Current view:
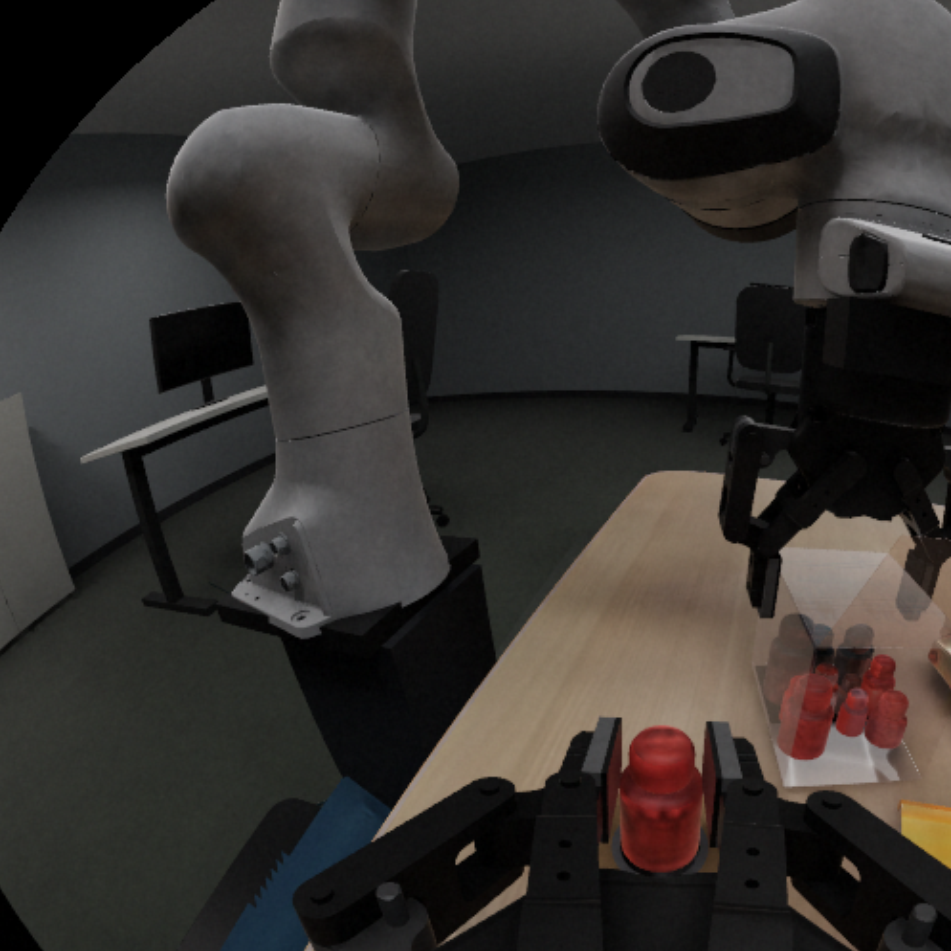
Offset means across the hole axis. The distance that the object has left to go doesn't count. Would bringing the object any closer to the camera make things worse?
Yes
